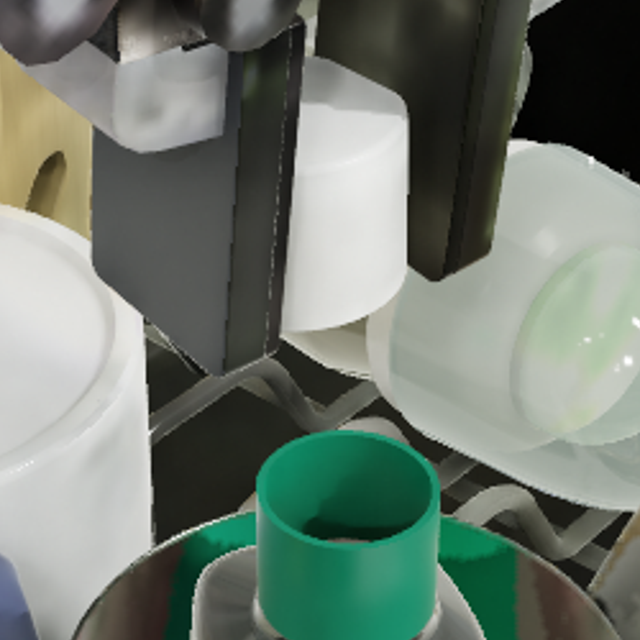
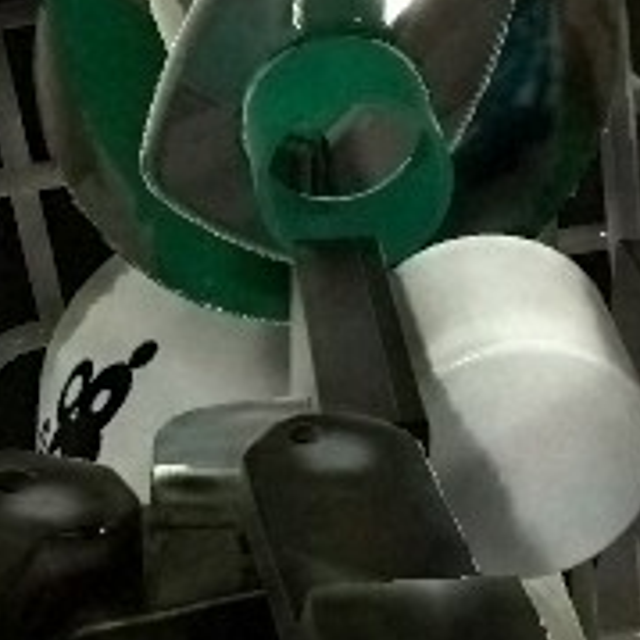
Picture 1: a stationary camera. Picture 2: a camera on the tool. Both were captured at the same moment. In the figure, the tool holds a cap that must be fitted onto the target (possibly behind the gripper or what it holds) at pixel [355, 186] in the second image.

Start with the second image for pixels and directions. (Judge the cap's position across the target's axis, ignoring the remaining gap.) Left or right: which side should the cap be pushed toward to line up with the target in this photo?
left
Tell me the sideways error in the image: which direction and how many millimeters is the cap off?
Right, 6.5 mm
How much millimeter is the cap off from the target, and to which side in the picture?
6.5 mm to the right
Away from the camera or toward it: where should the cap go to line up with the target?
Toward it
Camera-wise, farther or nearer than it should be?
Farther
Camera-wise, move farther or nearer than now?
Nearer
